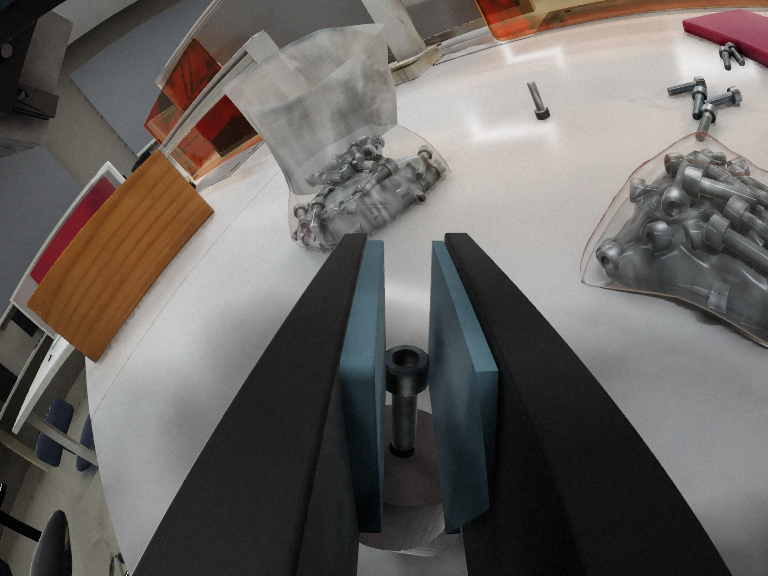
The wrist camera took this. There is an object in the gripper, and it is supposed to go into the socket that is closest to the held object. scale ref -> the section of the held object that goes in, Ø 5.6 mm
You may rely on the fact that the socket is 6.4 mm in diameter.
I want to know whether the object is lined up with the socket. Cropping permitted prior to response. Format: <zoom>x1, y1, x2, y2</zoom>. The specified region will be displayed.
<zoom>350, 330, 500, 480</zoom>
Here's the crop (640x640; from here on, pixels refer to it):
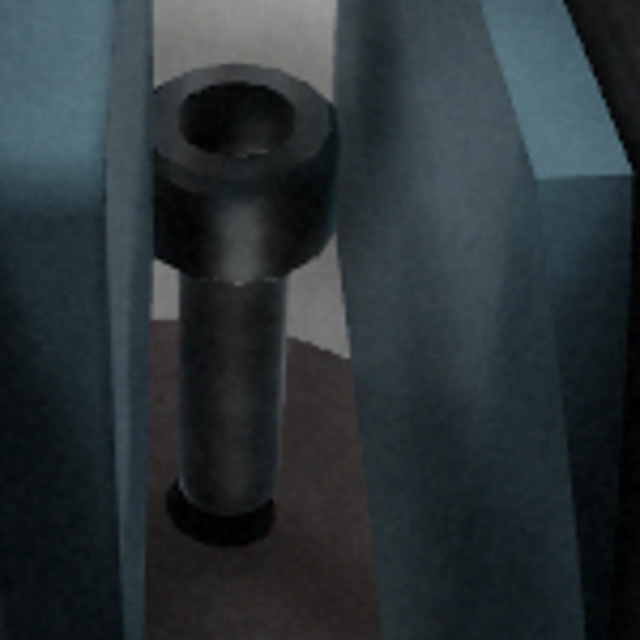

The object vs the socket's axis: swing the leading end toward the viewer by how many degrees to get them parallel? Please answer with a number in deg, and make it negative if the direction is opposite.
8.3

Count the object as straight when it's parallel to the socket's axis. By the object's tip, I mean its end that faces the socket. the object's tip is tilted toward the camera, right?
no

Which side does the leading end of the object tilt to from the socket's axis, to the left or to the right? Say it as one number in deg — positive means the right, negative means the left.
7.8

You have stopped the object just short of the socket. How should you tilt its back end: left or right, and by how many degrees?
Right, 7.8°
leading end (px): (228, 482)
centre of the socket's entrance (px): (220, 507)
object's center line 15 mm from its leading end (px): (233, 292)
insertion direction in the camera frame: [-0.15, 0.93, 0.35]
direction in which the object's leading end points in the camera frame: [0.02, 0.89, 0.45]
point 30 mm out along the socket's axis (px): (330, 53)
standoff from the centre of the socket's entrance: 2.3 mm
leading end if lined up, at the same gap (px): (227, 480)
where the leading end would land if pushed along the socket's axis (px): (221, 510)
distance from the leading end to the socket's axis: 0.2 mm
